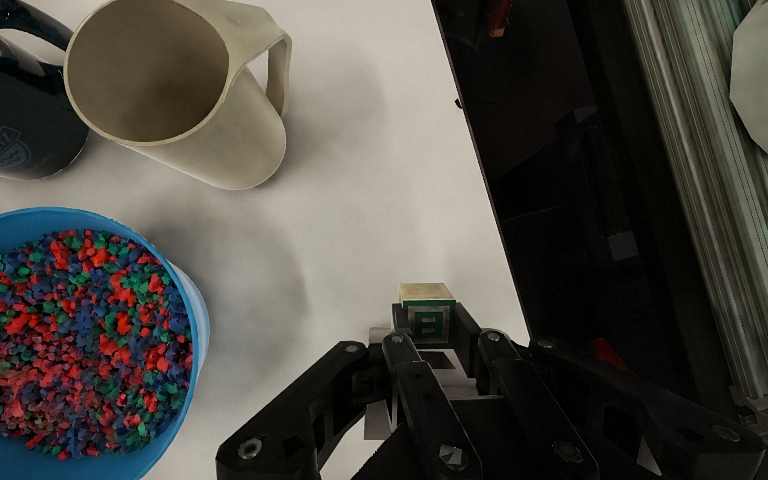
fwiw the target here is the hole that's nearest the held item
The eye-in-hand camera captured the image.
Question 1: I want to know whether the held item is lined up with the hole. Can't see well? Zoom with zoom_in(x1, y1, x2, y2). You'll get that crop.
zoom_in(370, 270, 500, 400)
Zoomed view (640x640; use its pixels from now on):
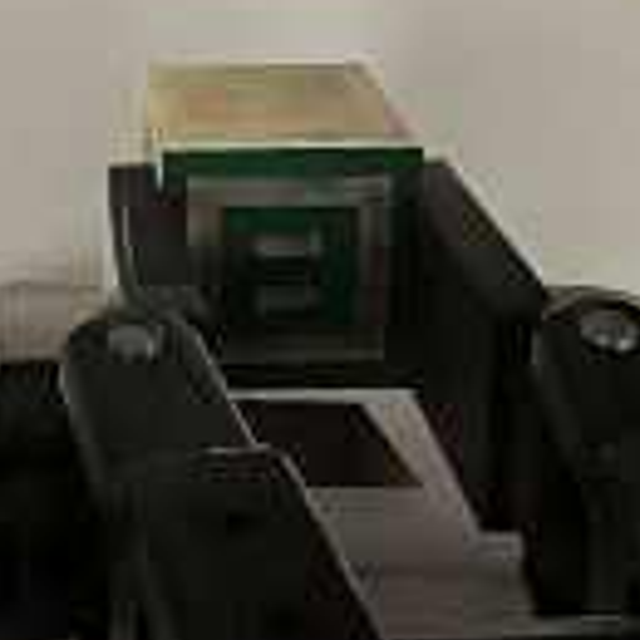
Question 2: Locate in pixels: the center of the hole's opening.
x=262, y=438
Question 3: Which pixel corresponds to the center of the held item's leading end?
x=264, y=325
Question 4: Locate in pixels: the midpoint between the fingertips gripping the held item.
x=275, y=243
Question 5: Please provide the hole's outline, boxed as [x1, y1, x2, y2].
[124, 396, 426, 489]
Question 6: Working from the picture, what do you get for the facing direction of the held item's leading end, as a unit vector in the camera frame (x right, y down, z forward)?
[0.00, 0.98, 0.20]
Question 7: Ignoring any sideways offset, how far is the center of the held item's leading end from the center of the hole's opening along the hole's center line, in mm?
11.0 mm
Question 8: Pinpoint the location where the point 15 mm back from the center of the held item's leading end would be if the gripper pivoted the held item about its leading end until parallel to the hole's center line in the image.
x=267, y=198
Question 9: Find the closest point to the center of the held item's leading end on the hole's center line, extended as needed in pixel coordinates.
x=264, y=340
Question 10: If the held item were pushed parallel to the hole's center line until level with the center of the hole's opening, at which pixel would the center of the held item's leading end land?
x=262, y=419
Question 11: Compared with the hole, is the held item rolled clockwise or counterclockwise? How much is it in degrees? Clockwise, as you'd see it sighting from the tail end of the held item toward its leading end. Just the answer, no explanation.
1 degree counterclockwise
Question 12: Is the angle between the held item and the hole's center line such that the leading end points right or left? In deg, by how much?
0 degrees
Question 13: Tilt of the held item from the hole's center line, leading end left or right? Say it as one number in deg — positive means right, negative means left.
0
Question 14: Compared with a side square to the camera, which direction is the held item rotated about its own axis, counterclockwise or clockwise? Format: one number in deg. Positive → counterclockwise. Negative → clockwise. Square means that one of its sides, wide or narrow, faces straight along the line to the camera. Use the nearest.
+10
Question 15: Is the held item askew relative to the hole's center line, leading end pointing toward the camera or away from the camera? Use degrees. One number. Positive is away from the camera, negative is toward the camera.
+15
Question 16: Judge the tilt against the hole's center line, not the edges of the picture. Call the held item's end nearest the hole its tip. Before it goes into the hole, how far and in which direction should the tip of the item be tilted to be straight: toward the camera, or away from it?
15° toward the camera
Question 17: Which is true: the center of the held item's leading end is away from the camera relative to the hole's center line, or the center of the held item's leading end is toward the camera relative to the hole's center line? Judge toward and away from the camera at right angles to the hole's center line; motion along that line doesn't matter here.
away
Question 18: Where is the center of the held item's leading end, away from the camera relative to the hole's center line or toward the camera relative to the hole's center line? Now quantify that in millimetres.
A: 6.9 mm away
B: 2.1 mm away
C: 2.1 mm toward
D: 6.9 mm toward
A
